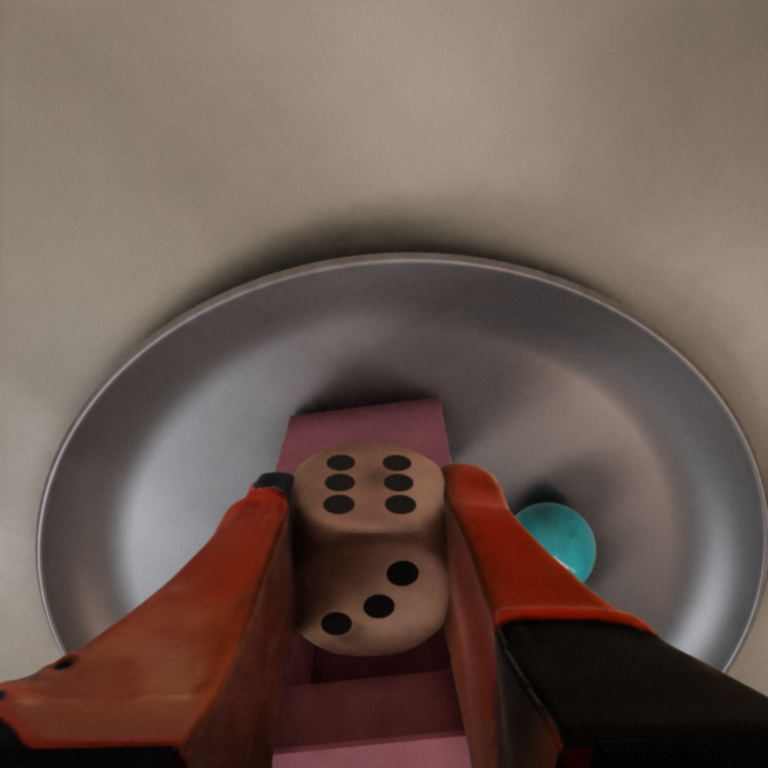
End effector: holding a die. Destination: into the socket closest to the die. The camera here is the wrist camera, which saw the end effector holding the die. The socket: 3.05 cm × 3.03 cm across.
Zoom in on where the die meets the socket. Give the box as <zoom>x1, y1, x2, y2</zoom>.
<zoom>120, 398, 490, 768</zoom>
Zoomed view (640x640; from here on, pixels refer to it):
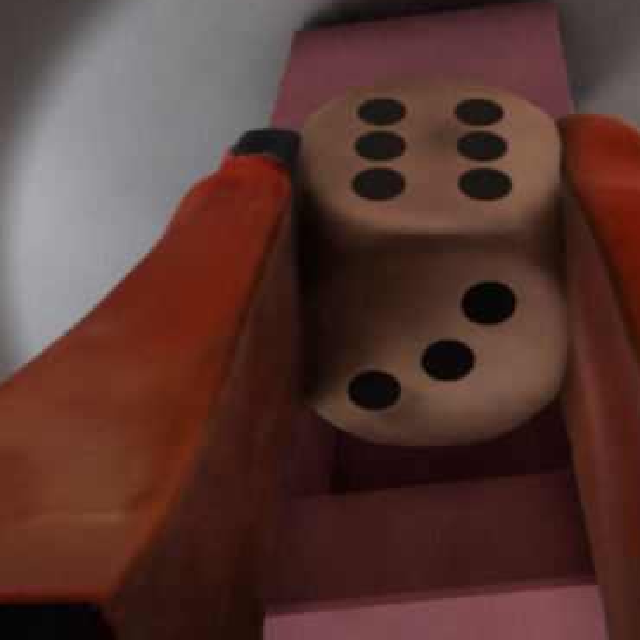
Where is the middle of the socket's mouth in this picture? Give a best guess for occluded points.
[429, 376]
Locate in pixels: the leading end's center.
[427, 351]
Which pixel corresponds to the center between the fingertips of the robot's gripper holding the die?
[430, 192]
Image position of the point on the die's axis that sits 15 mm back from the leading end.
[429, 249]
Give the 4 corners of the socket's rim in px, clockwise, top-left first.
[315, 302], [549, 275], [572, 469], [283, 499]
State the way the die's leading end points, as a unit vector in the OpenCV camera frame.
[-0.03, 0.89, 0.45]
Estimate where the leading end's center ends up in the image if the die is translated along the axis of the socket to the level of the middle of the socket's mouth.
[432, 377]
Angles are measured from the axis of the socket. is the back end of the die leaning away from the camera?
no
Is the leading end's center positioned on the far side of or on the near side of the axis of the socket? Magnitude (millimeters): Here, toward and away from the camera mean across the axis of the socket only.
0.2 mm to the near side
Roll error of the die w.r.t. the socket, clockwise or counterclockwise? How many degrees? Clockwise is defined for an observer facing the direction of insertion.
1 degree counterclockwise
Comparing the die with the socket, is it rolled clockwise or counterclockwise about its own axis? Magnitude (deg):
1 degree counterclockwise
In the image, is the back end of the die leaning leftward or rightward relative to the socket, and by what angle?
Rightward, 9°
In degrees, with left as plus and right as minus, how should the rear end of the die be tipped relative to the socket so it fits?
+9°
